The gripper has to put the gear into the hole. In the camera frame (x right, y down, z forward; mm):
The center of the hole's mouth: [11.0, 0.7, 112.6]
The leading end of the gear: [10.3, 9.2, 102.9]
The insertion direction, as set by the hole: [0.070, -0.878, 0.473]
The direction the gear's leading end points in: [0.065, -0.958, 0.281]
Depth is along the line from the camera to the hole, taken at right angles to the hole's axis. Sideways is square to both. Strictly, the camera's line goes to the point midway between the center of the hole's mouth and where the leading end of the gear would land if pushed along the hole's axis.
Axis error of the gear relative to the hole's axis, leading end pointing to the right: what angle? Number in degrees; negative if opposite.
+1
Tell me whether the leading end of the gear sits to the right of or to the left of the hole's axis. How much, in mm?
Right, 0.4 mm
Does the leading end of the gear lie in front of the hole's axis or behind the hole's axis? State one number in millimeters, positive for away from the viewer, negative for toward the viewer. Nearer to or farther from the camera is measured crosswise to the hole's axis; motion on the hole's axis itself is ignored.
-4.5
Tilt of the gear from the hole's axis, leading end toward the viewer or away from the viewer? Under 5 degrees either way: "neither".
Toward
